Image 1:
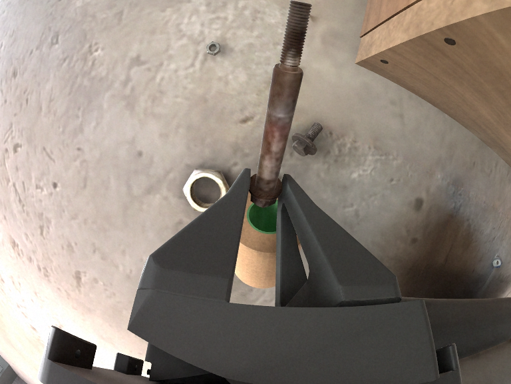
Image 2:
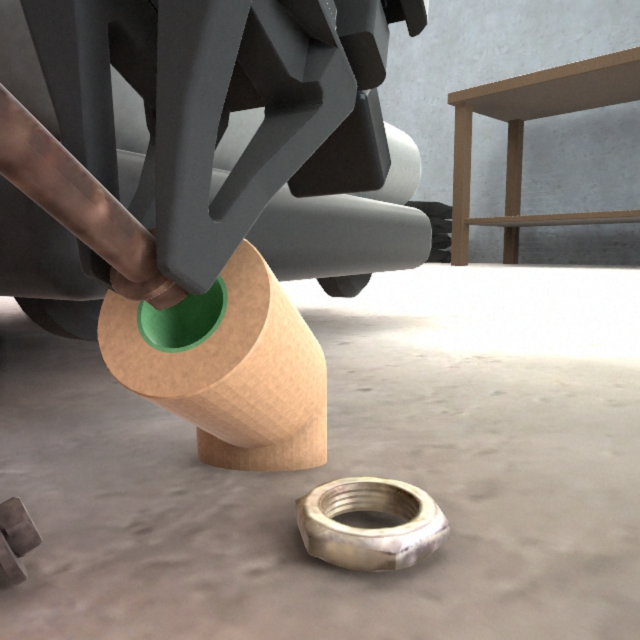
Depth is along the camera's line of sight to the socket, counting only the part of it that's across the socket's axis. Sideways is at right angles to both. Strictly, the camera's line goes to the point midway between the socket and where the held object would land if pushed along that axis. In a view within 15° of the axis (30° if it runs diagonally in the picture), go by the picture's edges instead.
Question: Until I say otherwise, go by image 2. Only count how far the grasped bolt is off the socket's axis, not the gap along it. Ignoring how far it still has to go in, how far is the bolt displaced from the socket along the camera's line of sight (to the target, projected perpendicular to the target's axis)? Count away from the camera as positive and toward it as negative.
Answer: -4 mm
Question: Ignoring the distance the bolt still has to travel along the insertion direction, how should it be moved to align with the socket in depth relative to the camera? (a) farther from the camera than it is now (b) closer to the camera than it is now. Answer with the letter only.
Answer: a
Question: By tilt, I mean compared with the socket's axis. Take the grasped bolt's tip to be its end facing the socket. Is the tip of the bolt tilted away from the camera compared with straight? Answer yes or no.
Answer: no
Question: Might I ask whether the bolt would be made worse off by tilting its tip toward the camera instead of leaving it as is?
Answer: Yes
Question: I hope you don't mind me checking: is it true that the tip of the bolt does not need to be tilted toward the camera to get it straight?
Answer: Yes
